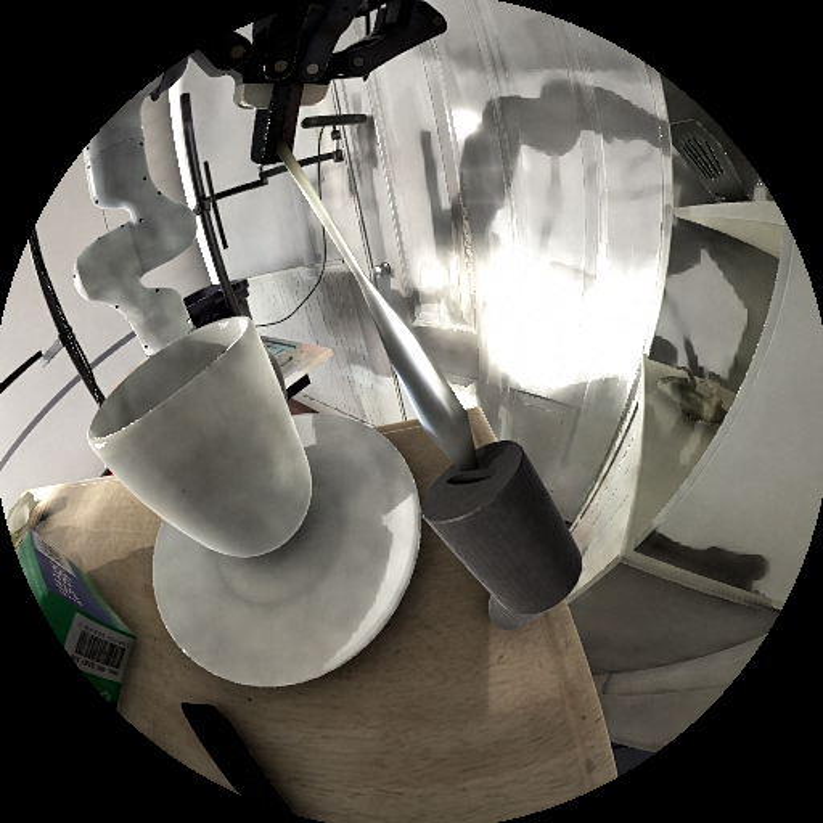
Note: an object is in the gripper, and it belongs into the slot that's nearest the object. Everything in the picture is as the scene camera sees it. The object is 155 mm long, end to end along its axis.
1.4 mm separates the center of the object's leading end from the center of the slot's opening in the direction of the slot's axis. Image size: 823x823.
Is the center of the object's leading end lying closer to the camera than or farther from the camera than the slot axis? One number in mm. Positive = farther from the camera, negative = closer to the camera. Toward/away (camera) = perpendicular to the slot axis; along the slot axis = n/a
1.0
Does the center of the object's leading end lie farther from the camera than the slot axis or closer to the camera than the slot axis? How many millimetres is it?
1.0 mm farther
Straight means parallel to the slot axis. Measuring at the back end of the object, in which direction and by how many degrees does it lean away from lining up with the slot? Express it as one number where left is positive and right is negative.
-6.7°
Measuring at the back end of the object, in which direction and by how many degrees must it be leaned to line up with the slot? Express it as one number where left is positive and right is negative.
+6.7°
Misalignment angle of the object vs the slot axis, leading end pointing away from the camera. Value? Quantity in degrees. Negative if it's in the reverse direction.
-4.4
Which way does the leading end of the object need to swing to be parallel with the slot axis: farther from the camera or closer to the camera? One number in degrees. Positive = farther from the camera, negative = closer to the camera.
4.4
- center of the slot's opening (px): (469, 477)
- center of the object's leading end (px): (469, 470)
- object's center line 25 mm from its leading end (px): (426, 391)
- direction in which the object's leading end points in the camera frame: [0.49, 0.87, 0.06]
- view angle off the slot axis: 65.2 degrees
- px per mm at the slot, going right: 3.6
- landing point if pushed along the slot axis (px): (472, 473)
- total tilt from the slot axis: 8.0 degrees
